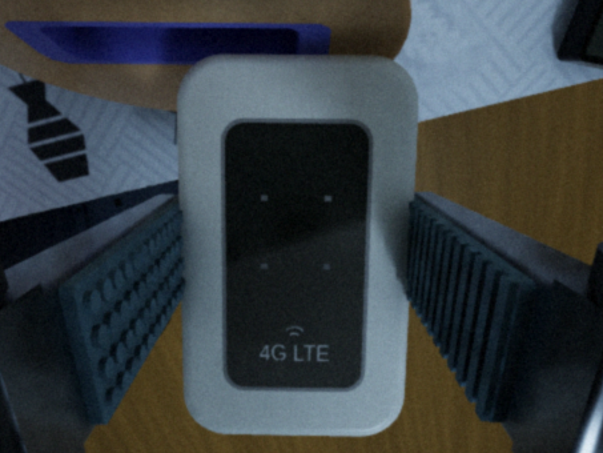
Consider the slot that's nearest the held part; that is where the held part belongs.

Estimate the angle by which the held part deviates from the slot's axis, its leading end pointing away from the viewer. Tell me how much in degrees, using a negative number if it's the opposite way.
-1
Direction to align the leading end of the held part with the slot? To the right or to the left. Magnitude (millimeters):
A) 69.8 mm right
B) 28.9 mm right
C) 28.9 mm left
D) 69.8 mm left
C
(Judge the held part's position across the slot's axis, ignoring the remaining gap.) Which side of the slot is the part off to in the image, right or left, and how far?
Right, 28.9 mm
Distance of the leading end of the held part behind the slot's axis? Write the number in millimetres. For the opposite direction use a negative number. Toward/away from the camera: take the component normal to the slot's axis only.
-4.3
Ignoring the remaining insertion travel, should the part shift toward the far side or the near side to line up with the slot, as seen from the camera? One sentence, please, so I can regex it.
It should shift toward the far side.
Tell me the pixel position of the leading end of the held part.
(297, 63)
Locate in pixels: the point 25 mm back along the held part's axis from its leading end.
(296, 169)
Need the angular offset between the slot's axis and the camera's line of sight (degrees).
67
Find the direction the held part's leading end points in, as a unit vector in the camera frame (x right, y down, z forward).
[0.01, -0.99, -0.13]
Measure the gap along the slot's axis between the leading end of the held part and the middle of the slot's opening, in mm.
3.8
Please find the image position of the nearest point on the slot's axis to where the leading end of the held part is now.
(177, 62)
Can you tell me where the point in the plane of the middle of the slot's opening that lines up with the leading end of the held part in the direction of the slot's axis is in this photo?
(298, 46)
